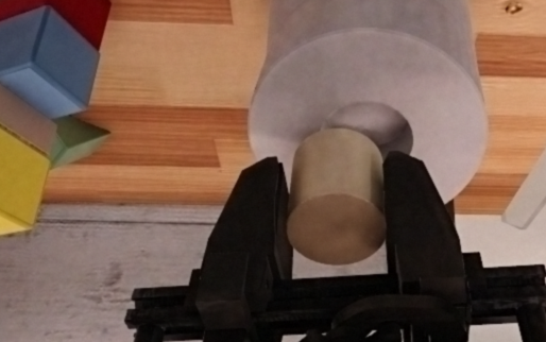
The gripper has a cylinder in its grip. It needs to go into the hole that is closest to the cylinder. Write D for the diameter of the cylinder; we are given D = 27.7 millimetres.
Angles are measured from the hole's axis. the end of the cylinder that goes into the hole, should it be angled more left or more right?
right
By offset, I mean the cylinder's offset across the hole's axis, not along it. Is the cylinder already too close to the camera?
No
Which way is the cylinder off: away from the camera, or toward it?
away
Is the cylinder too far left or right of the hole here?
left
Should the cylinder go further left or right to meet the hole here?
right
